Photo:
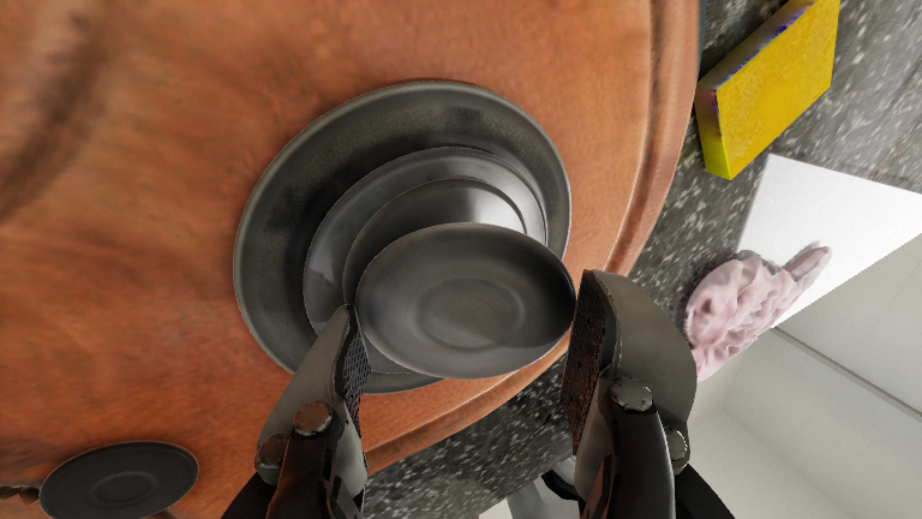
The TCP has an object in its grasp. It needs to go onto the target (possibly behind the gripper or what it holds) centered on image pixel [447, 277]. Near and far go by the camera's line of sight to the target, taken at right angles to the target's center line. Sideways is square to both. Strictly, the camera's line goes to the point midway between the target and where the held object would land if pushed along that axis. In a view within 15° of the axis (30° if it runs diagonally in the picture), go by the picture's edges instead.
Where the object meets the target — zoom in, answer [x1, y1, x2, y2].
[240, 80, 600, 440]
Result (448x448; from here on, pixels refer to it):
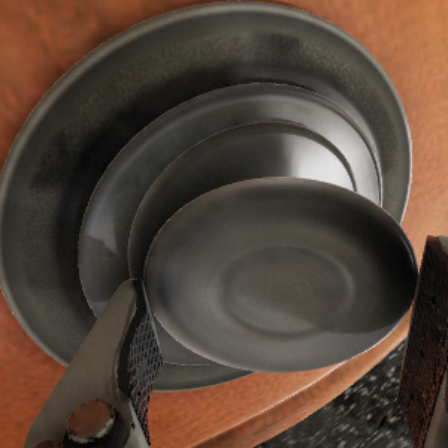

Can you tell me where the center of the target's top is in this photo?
(257, 245)

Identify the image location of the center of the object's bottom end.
(280, 288)

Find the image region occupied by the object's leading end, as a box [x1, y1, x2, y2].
[145, 175, 415, 366]

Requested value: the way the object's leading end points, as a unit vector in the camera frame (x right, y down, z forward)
[0.00, -0.63, 0.78]

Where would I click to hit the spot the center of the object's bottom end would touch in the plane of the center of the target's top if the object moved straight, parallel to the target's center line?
(257, 256)

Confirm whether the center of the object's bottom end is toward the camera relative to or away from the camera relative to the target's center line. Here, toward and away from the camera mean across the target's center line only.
Away

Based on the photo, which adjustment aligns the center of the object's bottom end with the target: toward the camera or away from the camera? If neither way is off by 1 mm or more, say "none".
Toward

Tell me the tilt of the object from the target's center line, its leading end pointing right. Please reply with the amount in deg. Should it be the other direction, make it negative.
25

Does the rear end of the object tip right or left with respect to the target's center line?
Left

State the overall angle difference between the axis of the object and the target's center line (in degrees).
25°
